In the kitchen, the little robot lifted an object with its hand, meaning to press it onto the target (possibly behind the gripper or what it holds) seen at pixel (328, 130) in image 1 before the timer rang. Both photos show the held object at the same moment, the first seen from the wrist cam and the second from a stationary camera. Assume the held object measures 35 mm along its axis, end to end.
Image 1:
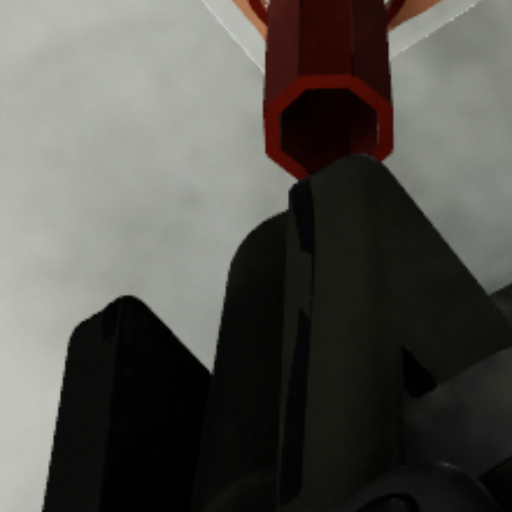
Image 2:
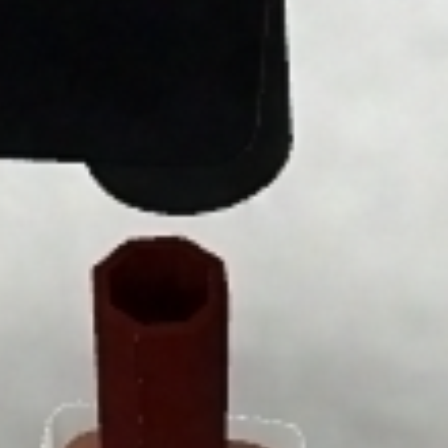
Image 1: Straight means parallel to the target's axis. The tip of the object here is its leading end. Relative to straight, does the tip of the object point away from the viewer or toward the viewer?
away

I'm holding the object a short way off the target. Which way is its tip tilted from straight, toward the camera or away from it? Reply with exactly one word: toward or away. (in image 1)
away

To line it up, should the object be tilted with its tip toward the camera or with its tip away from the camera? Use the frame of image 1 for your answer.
Tilt it 4° with its tip toward the camera.

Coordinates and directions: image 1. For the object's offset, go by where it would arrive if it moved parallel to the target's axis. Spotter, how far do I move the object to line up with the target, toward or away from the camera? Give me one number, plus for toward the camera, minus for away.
+3.6 mm

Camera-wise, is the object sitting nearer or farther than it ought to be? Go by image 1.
farther

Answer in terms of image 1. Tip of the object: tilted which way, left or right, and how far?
2° to the right

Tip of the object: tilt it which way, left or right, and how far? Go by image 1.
2° to the left
